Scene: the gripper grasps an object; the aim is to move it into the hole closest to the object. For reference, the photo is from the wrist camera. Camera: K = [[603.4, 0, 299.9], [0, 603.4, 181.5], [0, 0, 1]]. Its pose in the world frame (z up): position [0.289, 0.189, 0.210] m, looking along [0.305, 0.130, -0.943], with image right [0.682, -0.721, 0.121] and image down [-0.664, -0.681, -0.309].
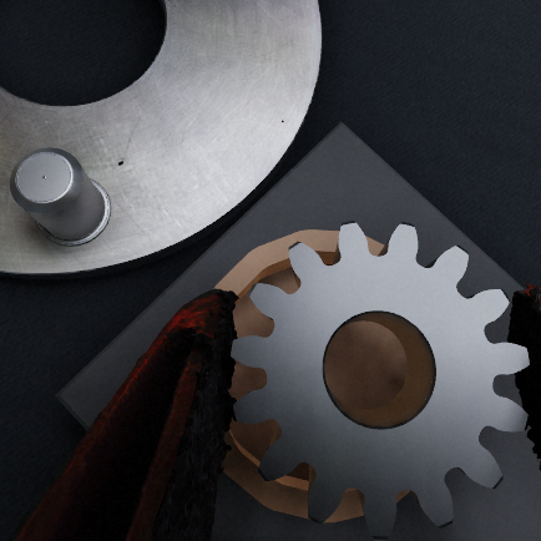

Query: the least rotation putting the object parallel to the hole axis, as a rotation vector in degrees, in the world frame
[4, 8, 0]
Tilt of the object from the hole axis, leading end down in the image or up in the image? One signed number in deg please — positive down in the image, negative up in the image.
-3
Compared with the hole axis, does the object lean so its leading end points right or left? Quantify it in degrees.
8° right
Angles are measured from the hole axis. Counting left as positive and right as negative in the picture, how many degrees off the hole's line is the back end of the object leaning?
8°
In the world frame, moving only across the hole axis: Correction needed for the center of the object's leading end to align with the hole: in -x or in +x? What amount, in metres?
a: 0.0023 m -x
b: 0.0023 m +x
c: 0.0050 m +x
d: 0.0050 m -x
a
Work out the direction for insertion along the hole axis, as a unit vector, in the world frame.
[0.00, 0.00, -1.00]
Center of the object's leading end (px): [364, 364]
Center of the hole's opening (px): [330, 365]
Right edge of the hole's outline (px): [443, 365]
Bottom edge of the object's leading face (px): [368, 495]
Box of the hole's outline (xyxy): [214, 250, 441, 492]
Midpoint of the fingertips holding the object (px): [368, 339]
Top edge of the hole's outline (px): [328, 249]
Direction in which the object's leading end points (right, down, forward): [0.02, 0.27, 0.96]
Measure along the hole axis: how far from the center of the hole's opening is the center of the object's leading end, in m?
Can't tell exactly when looking along the axis: roughly 0.0050 to 0.0190 m. A look from the side would settle it.
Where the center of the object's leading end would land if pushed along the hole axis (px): [347, 366]
